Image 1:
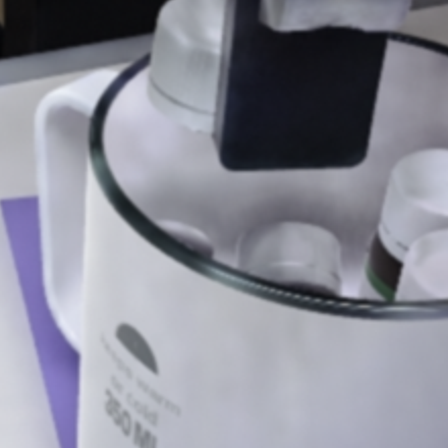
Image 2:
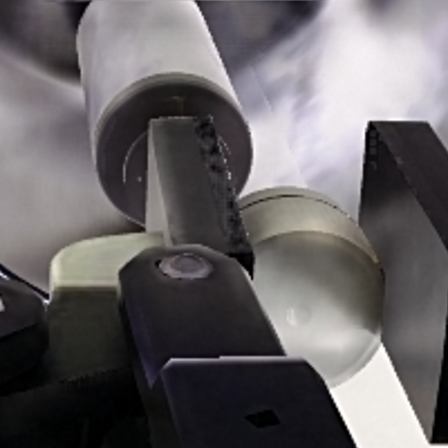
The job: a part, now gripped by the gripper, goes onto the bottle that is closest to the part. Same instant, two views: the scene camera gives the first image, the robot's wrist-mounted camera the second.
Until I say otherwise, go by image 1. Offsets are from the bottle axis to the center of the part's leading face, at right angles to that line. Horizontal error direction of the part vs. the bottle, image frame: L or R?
R
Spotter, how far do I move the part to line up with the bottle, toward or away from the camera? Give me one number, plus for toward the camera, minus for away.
-7 mm
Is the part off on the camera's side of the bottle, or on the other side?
the camera's side
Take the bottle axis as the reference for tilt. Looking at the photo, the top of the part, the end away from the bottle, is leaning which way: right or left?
right
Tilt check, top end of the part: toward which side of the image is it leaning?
Right
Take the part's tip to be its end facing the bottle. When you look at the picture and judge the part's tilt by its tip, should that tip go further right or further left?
The tip should go further right.
